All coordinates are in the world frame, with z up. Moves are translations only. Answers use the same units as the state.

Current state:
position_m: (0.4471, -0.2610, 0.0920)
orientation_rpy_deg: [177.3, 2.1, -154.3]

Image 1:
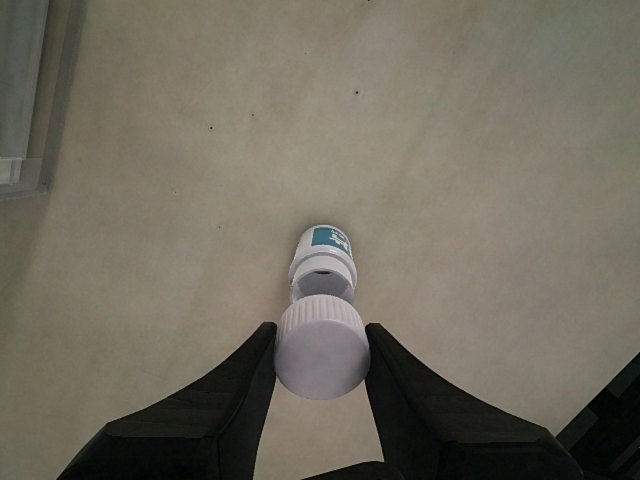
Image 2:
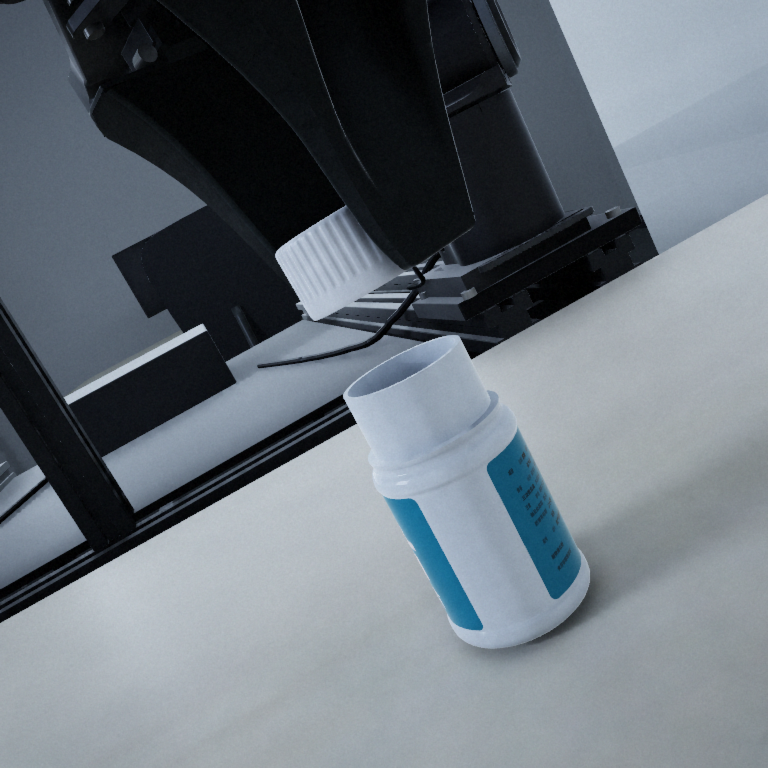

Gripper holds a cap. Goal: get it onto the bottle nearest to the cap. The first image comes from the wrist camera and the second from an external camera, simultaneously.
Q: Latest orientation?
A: [177.3, 2.1, -154.3]

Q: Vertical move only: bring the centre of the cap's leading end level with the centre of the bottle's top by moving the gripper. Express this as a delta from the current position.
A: (0.0000, 0.0000, -0.0196)

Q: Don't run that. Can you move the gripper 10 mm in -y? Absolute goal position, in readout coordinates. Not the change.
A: (0.4471, -0.2710, 0.0920)
